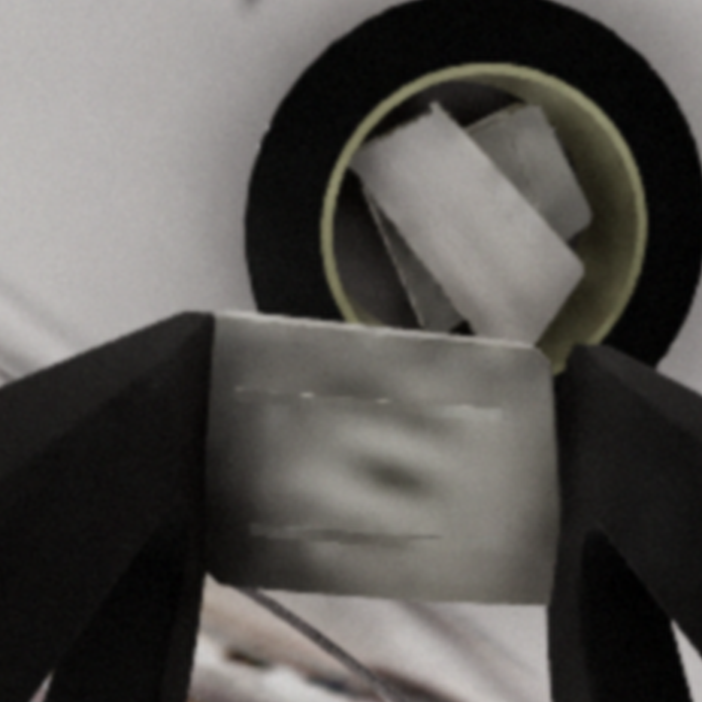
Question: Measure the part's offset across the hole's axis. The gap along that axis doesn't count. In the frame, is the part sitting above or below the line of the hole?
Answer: Below

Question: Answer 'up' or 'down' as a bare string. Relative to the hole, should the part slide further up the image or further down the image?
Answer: up

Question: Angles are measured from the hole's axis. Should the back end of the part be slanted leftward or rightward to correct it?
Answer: It should be slanted rightward.

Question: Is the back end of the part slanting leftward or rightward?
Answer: It slants leftward.

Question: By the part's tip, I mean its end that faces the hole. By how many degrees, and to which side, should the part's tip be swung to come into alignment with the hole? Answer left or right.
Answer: 5 degrees, left

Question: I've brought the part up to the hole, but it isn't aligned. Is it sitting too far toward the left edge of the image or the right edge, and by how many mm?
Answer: The left edge, 17 mm

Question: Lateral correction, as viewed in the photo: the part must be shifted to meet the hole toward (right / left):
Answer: Right

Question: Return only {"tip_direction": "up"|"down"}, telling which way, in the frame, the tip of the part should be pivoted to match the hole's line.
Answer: {"tip_direction": "up"}

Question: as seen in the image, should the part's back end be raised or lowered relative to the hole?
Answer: it should be lowered.
